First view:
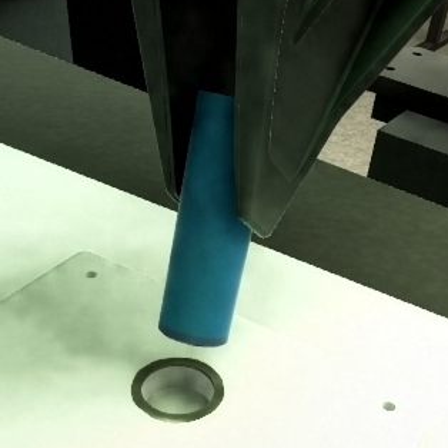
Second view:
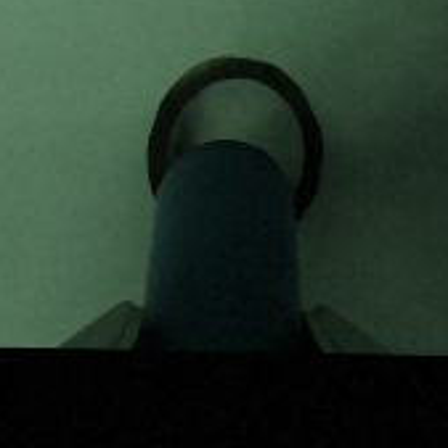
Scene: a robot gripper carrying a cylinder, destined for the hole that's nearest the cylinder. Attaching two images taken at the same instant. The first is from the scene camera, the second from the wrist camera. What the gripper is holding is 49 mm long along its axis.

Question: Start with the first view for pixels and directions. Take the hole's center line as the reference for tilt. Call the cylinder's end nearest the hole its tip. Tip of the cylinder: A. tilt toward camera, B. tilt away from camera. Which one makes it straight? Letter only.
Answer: B

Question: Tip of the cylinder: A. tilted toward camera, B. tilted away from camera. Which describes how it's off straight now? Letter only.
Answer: A

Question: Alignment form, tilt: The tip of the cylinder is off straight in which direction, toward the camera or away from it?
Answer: The tip is off straight by 22° toward the camera.

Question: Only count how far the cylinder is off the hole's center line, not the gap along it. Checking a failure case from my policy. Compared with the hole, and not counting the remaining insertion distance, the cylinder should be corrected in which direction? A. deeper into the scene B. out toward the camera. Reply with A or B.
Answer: B

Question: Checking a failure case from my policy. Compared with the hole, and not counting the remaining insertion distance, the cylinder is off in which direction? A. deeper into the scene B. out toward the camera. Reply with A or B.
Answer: A

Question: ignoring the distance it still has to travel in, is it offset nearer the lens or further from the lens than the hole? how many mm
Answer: further from the lens, 4.3 mm

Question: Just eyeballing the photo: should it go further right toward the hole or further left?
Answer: It should go further left.

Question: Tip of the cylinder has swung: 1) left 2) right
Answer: 1

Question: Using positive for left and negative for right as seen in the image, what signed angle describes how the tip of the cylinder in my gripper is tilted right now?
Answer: 9°
